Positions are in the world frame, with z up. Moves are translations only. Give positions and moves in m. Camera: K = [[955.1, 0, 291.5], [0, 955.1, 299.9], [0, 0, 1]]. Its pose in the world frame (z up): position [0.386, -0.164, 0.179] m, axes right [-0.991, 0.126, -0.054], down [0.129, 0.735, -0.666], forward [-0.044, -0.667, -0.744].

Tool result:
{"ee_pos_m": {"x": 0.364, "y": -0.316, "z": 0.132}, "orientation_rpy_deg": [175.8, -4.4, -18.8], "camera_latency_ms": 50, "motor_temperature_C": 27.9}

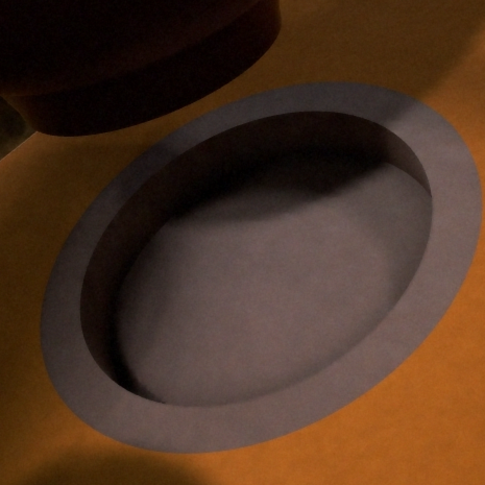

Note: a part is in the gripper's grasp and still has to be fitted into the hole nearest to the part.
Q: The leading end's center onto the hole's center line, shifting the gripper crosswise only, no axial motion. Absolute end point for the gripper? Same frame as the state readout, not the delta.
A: {"x": 0.358, "y": -0.287, "z": 0.134}

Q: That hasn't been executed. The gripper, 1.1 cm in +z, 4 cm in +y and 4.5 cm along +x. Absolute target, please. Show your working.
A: Now at {"x": 0.364, "y": -0.316, "z": 0.132}
Move by {"x": 0.045, "y": 0.040, "z": 0.011}
x: 0.364 + 0.045 = 0.409
y: -0.316 + 0.040 = -0.276
z: 0.132 + 0.011 = 0.143
=> {"x": 0.409, "y": -0.276, "z": 0.143}
